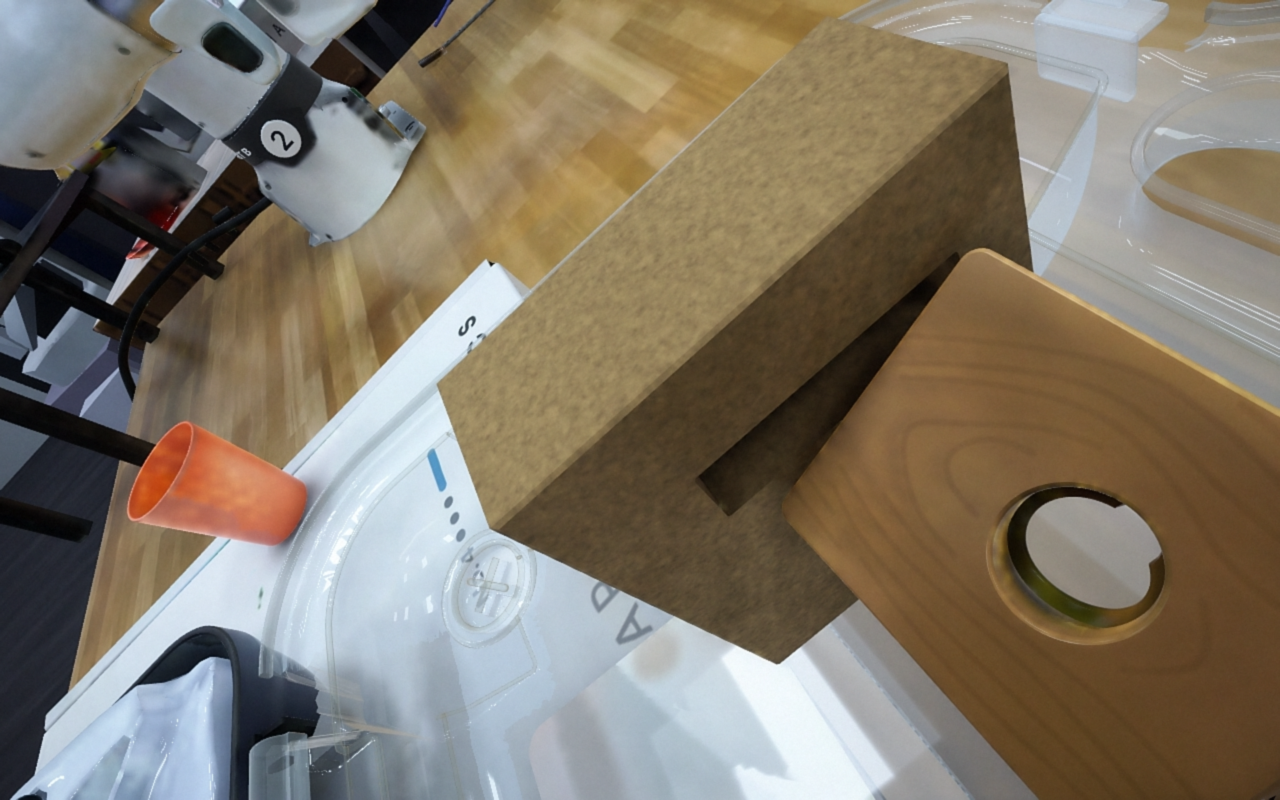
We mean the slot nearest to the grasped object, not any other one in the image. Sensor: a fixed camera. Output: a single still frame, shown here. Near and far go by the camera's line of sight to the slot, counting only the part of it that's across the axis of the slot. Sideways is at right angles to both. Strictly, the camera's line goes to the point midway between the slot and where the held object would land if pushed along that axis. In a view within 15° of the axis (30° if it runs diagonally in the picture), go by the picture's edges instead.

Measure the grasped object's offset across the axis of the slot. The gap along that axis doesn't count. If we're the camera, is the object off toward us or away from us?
away from us
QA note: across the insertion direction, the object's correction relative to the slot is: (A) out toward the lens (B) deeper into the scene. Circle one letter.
A
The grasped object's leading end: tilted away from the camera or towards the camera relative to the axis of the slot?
Towards
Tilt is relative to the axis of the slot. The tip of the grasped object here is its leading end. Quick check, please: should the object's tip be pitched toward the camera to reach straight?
No
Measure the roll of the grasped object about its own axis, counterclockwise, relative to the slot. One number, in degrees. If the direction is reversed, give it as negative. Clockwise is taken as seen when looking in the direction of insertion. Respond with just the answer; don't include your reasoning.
28
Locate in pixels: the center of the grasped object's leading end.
(870, 391)
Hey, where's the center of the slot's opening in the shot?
(834, 394)
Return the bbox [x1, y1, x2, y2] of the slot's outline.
[688, 250, 972, 517]
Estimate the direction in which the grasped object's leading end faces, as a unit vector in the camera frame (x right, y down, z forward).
[-0.54, -0.61, 0.59]
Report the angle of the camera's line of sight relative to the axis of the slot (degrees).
57°
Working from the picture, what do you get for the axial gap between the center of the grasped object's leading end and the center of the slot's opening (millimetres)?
3 mm
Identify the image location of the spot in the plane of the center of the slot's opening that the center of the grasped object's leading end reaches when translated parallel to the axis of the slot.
(854, 377)
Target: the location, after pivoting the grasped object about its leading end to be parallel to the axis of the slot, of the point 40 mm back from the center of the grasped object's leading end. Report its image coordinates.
(1196, 665)
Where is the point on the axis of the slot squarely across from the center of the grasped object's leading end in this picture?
(849, 407)
